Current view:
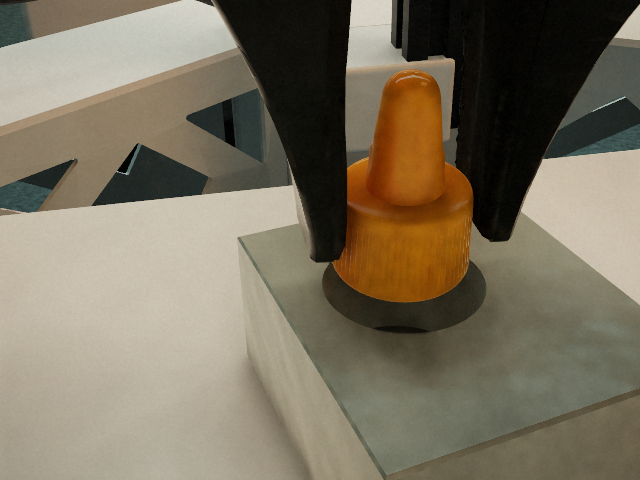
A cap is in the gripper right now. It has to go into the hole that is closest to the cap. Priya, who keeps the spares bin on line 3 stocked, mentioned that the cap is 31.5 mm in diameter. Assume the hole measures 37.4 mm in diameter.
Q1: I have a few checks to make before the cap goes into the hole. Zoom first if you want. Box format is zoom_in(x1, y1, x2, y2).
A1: zoom_in(220, 0, 600, 380)
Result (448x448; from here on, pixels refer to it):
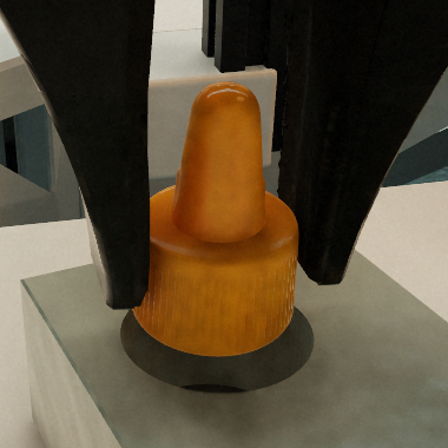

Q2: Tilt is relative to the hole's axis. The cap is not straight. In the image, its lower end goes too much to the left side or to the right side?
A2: left

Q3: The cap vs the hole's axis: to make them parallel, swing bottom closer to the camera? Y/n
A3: Yes

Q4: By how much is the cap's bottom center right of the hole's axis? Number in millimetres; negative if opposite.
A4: -1.2

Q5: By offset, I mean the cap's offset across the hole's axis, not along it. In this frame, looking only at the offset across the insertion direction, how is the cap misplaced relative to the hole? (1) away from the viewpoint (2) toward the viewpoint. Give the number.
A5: 1

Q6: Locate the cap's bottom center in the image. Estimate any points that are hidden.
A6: (211, 304)

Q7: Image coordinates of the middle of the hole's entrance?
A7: (216, 332)

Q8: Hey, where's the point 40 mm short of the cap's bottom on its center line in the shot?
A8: (225, 119)

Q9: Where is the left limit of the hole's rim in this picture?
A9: (120, 327)

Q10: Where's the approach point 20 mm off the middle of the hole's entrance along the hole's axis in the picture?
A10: (220, 242)

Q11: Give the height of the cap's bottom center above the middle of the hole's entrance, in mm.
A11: 4.2 mm

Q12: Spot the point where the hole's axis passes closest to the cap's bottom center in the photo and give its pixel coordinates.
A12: (217, 314)

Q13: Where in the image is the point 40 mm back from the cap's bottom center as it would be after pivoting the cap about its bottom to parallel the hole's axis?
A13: (219, 110)

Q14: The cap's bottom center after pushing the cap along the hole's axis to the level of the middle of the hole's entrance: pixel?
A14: (210, 321)

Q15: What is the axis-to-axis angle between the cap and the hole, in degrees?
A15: 5°
